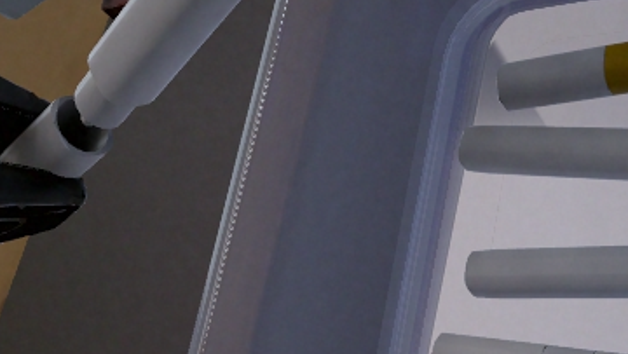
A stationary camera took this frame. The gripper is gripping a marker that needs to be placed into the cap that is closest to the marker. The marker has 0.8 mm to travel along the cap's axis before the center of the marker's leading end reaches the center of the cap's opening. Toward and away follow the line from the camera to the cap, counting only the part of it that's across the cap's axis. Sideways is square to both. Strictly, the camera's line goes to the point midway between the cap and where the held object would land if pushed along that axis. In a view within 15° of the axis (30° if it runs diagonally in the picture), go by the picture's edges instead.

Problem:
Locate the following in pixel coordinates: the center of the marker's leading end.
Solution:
(85, 122)
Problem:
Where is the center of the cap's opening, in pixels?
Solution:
(82, 125)
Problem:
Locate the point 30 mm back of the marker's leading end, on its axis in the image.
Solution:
(161, 28)
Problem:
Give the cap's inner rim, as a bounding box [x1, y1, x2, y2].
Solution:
[56, 98, 108, 152]
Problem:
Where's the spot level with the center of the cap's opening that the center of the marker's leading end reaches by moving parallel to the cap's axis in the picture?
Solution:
(83, 124)
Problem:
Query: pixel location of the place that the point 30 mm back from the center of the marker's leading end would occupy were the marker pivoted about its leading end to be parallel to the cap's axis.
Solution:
(176, 38)
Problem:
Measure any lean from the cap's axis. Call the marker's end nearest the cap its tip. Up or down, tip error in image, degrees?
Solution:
Down 5°
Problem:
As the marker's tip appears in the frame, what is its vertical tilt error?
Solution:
Tip tilted down
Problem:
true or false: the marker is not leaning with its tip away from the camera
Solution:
false
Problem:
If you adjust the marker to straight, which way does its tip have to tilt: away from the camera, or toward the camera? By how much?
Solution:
Toward the camera, 2 degrees
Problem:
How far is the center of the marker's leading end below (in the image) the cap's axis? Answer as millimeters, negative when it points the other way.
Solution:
0.0
